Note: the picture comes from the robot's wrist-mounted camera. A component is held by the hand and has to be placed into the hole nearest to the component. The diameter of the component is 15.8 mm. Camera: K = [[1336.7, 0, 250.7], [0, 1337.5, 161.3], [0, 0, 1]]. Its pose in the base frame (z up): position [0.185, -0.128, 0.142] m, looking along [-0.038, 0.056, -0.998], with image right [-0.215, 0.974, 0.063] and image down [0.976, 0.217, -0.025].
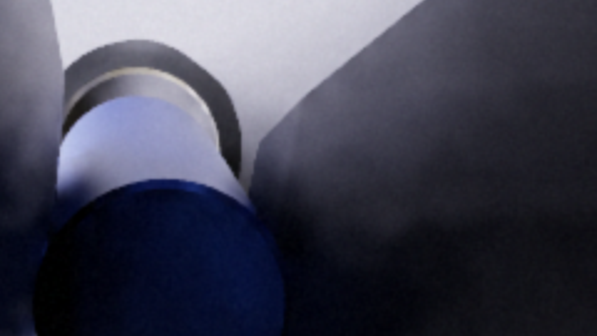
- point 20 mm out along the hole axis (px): (130, 142)
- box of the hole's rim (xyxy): [52, 67, 219, 233]
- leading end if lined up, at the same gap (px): (134, 147)

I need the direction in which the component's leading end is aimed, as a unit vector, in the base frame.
[-0.16, -0.09, -0.98]

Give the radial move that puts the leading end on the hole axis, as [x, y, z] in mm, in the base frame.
[-2.7, -1.0, 0.0]
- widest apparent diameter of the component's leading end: 164 px
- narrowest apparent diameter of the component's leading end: 160 px
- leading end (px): (137, 176)

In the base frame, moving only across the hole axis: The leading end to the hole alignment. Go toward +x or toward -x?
-x

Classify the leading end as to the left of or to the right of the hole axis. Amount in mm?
0.4 mm right
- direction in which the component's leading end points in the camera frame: [-0.12, -0.15, 0.98]

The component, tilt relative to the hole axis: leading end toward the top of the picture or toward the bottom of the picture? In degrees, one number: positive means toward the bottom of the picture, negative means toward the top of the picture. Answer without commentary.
-10

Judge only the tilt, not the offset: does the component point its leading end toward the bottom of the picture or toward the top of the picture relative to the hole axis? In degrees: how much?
10 deg up
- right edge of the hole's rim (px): (220, 150)

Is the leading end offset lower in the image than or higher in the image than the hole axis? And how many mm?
2.8 mm lower

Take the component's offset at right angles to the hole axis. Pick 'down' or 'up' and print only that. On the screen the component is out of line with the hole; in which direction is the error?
down

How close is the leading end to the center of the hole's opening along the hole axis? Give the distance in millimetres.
Unclear when looking along the axis: about 0 to 14 mm. A look from the side would settle it.
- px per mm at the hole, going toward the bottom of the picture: 9.8
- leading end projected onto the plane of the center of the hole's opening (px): (139, 177)

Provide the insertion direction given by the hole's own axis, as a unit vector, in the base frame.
[0.00, 0.00, -1.00]
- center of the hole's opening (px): (136, 150)
